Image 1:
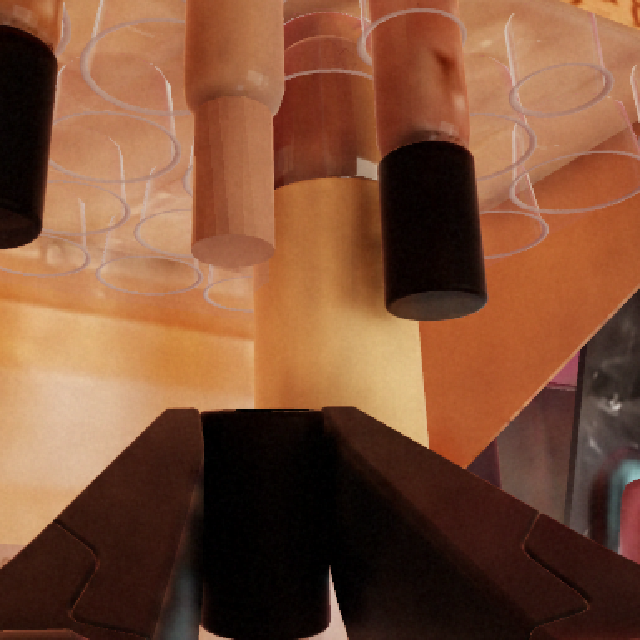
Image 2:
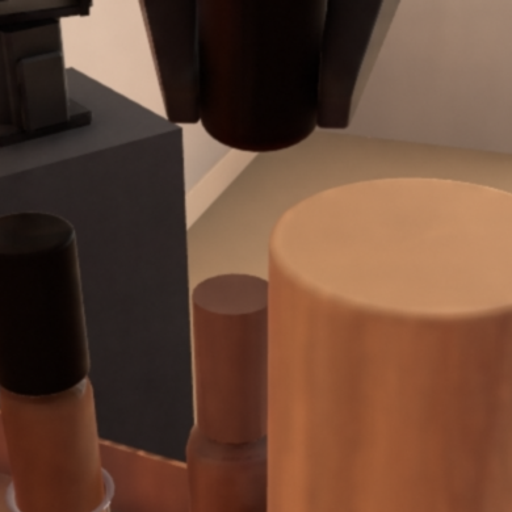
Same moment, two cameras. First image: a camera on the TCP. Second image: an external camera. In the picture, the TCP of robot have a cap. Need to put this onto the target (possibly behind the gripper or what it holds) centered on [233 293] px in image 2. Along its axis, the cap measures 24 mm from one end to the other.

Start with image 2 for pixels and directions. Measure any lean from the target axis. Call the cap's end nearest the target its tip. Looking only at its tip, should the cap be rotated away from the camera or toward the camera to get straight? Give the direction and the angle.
Toward the camera, 15°
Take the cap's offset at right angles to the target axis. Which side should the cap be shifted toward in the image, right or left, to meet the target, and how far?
Left, 3.4 mm
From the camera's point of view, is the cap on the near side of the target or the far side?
The far side.
